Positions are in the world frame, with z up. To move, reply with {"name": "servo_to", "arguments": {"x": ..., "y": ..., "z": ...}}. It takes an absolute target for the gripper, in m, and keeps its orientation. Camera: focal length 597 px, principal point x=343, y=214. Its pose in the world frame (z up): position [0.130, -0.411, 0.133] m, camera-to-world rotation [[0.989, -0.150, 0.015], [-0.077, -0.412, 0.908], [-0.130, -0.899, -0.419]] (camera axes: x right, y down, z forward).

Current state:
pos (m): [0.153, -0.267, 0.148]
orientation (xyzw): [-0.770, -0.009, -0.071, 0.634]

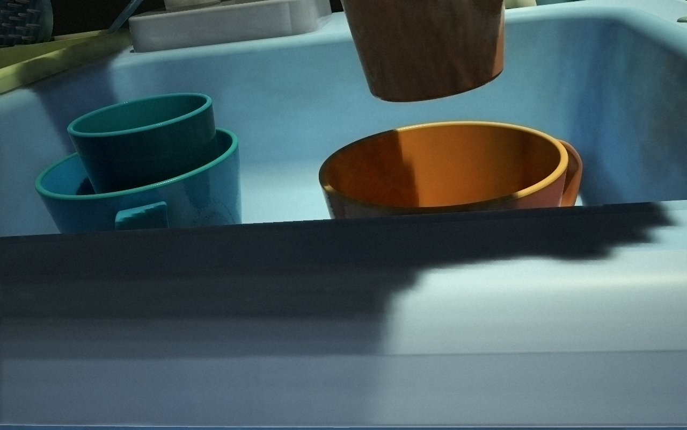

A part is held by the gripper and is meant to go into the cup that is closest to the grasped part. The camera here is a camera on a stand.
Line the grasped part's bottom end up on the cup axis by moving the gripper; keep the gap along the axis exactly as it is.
{"name": "servo_to", "arguments": {"x": 0.152, "y": -0.267, "z": 0.148}}

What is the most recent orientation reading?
[-0.770, -0.009, -0.071, 0.634]
